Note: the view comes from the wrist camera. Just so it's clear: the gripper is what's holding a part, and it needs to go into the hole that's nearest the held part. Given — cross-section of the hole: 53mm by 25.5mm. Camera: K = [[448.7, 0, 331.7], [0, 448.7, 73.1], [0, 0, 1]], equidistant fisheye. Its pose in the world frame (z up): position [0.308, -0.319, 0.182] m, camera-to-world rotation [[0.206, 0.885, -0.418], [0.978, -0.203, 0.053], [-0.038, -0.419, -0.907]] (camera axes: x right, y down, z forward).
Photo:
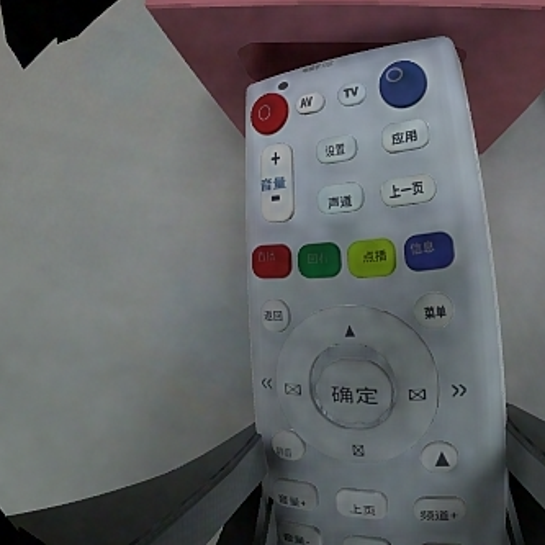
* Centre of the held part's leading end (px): [350, 68]
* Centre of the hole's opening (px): [352, 67]
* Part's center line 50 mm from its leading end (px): [369, 291]
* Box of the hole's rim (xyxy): [237, 41, 465, 88]
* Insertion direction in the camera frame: [0.03, -0.91, 0.42]
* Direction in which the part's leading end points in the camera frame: [-0.06, -0.90, 0.44]
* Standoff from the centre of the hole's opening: 2 mm
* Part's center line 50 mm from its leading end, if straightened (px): [345, 292]
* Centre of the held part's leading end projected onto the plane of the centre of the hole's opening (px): [350, 62]
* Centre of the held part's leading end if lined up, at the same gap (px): [352, 73]
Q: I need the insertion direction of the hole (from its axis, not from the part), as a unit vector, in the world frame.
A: [-0.97, 0.24, 0.00]
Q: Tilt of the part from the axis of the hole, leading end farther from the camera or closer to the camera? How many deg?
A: Farther, 1.1 degrees
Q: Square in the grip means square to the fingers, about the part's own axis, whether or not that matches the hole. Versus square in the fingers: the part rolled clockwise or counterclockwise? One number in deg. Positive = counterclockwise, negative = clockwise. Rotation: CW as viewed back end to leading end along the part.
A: 18.3
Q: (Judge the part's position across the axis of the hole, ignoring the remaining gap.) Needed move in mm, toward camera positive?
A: -3 mm
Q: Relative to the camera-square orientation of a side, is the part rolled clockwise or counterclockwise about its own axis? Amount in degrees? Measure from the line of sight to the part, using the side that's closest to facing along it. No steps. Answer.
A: Counterclockwise, 19.3 degrees
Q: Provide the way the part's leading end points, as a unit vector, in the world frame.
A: [-0.99, 0.14, -0.02]
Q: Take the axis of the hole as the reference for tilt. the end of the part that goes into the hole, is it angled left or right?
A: left
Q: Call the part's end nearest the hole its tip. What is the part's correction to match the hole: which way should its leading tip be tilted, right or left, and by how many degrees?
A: Right, 5.5 degrees
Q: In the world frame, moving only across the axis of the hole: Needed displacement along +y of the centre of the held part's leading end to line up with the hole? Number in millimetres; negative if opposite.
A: 0
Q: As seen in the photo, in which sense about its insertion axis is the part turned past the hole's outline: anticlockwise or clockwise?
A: anticlockwise
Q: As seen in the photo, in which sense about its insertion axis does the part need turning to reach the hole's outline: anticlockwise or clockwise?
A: clockwise
